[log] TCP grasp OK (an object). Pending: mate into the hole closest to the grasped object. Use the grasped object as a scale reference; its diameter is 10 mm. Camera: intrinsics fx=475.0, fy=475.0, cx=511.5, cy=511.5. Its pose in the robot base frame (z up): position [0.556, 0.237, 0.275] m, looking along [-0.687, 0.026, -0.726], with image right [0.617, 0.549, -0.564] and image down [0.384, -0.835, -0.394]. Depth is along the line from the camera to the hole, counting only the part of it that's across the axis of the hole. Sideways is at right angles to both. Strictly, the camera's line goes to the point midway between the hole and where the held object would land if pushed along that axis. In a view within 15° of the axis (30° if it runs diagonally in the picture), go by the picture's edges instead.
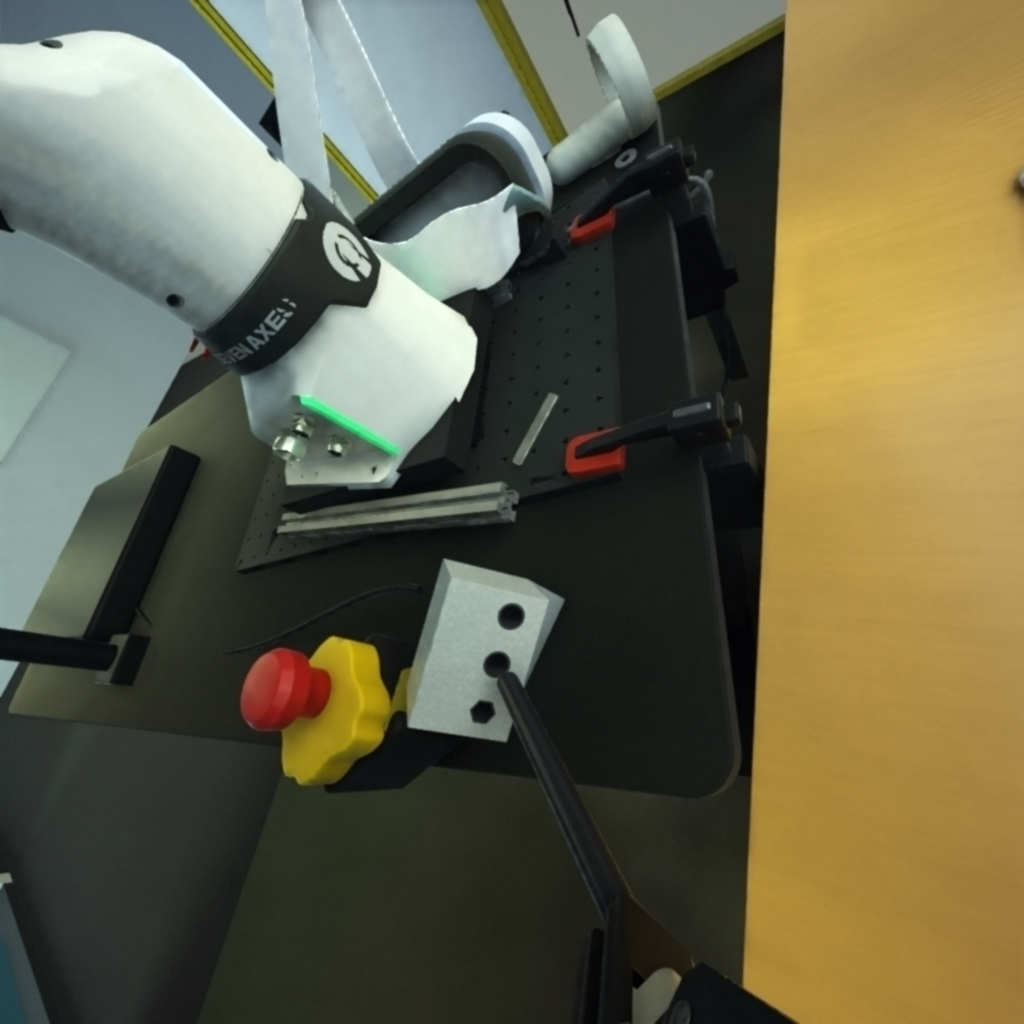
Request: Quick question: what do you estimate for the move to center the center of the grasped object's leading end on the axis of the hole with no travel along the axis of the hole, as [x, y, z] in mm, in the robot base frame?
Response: [-1.2, 0.3, 2.0]

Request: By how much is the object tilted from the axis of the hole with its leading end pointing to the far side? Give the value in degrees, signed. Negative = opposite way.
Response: -16

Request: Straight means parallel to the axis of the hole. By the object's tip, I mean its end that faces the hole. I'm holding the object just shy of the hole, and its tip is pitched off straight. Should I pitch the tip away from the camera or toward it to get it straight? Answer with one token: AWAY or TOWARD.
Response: AWAY

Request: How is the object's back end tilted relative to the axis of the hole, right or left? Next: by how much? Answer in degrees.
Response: right, 1°

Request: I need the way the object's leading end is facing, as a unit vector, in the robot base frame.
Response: [-0.94, 0.14, -0.30]

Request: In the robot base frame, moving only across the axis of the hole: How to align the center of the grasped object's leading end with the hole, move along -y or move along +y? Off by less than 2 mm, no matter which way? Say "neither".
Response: neither

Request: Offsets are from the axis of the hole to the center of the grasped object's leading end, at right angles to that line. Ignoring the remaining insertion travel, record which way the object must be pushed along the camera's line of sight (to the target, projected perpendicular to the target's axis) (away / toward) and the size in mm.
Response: Toward, 2 mm

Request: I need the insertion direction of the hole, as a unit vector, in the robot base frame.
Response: [-0.85, 0.00, -0.53]

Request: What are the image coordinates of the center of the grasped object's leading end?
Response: (505, 677)

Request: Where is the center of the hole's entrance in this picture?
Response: (496, 664)

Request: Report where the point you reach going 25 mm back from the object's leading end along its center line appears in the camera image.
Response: (526, 720)

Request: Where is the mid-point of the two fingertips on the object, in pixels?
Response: (634, 946)

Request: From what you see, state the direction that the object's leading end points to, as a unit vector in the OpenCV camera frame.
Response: [-0.34, -0.36, 0.87]

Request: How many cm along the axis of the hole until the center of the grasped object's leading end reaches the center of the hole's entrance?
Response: 1.1 cm

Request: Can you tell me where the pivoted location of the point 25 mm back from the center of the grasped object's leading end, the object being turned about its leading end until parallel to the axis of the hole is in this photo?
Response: (519, 707)

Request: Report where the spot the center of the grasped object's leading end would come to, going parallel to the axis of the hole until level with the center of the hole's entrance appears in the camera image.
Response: (500, 667)
